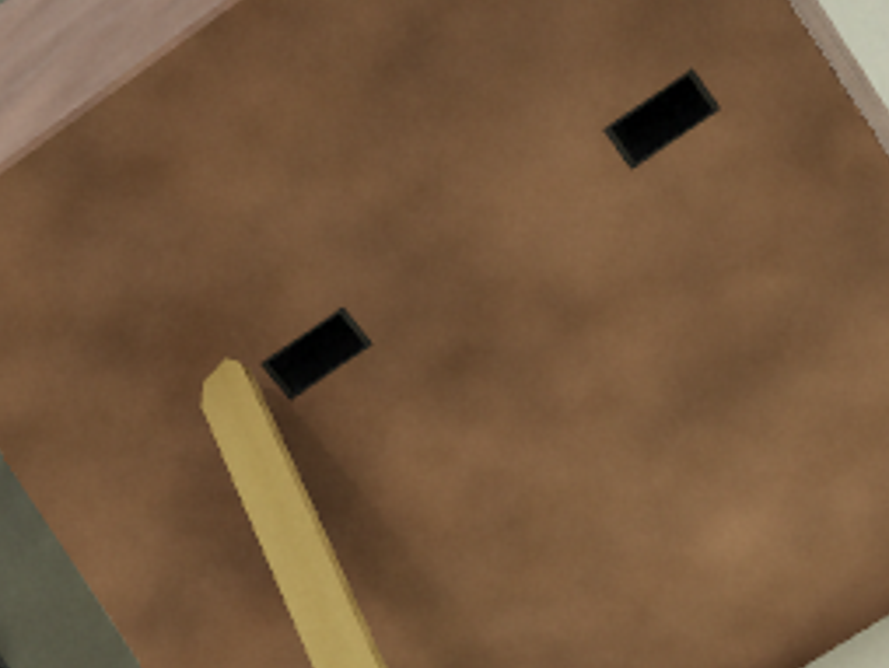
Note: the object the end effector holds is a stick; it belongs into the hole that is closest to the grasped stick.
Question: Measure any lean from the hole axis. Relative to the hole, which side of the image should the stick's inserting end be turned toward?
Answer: Right
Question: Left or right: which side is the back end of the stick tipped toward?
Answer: Right
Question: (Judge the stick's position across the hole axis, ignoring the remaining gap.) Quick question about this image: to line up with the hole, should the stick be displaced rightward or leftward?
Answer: It should be displaced rightward.
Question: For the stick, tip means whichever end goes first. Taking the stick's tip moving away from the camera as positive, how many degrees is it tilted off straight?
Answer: -10°
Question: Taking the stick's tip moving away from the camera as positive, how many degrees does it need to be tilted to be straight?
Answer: 10°
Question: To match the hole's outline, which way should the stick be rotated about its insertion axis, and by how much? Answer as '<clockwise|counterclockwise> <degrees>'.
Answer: clockwise 11
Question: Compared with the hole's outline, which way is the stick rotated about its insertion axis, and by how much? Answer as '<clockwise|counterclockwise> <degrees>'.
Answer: counterclockwise 11
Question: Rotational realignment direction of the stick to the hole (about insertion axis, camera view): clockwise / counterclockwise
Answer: clockwise
